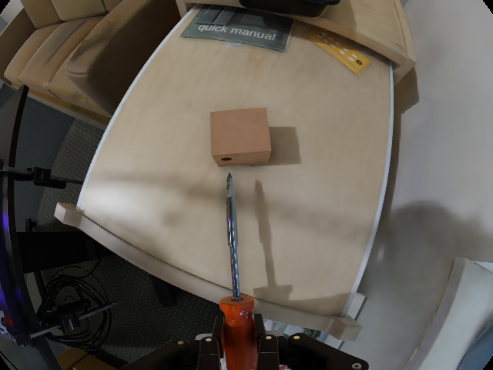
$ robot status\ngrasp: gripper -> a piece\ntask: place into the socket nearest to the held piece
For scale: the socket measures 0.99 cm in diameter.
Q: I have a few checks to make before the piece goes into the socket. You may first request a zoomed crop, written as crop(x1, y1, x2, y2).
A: crop(200, 130, 300, 230)
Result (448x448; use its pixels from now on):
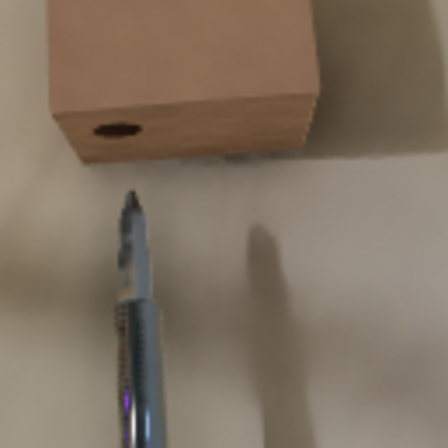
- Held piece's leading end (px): [131, 191]
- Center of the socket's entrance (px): [117, 130]
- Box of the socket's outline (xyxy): [92, 123, 142, 137]
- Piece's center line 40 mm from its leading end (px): [142, 402]
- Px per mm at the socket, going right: 5.1
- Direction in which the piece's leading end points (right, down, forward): [-0.06, -0.97, 0.25]
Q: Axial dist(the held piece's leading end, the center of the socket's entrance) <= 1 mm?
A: No
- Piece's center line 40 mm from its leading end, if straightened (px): [145, 403]
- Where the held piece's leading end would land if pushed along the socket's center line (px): [127, 123]
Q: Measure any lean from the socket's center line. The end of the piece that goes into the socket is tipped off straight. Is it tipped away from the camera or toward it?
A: away
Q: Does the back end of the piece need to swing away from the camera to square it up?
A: Yes
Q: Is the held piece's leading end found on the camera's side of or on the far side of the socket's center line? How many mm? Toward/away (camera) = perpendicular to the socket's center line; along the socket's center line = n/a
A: Hard to tell from this view: somewhere between 6.0 mm to the camera's side and 4.0 mm to the far side. I'd look again from closer, or from another side.
